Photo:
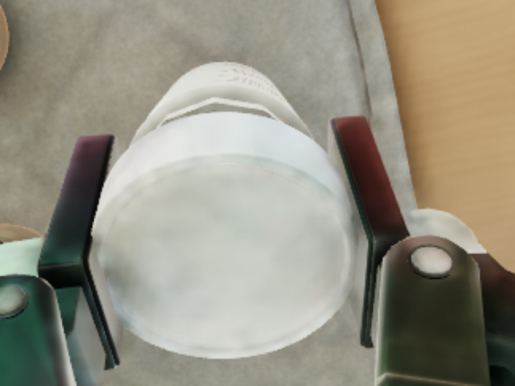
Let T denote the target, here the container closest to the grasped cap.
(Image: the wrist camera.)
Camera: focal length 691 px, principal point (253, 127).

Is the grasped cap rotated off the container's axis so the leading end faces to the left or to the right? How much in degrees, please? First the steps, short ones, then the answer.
Leading end at (225, 218)
10 mm back along its center line: (226, 258)
If it were straight, that would be at (226, 236)
The difference has a component of 0.1 px to the left
At about 6.48 px/mm, that's 0.1 / 6.48 = 0.0 mm
Its tail end leans asin(0.0 / 10) = 0° that way
=> 0 deg
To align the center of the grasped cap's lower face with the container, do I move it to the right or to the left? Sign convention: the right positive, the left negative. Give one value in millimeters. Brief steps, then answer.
Leading end at (225, 218), container at (223, 199)
Gap along the axis ≈ 10.9 mm
Pushed straight on, it lands at (224, 202)
Its miss has a component of 1.3 px to the right
Scale that way ≈ 5.46 px/mm
Offset = 1.3 / 5.46 = 0.2 mm
=> -0.2
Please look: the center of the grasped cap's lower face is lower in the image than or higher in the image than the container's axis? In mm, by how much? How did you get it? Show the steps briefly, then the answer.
Leading end at (225, 218), container at (223, 199)
Gap along the axis ≈ 10.9 mm
Pushed straight on, it lands at (224, 202)
Its miss has a component of 2.2 px toward the bottom of the picture
Scale that way ≈ 5.31 px/mm
Offset = 2.2 / 5.31 = 0.4 mm
=> Lower, 0.4 mm
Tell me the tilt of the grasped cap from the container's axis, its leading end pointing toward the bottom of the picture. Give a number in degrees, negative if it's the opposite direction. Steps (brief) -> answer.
Leading end at (225, 218)
10 mm back along its center line: (226, 258)
If it were straight, that would be at (226, 236)
The difference has a component of 23.5 px toward the bottom of the picture
At about 6.23 px/mm, that's 23.5 / 6.23 = 3.8 mm
Its tail end leans asin(3.8 / 10) = 22° that way, so its leading end points toward the top of the picture
=> -22
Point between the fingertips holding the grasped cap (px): (224, 162)
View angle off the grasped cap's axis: 38 deg
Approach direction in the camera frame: [-0.05, -0.15, 0.99]
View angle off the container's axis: 15 deg
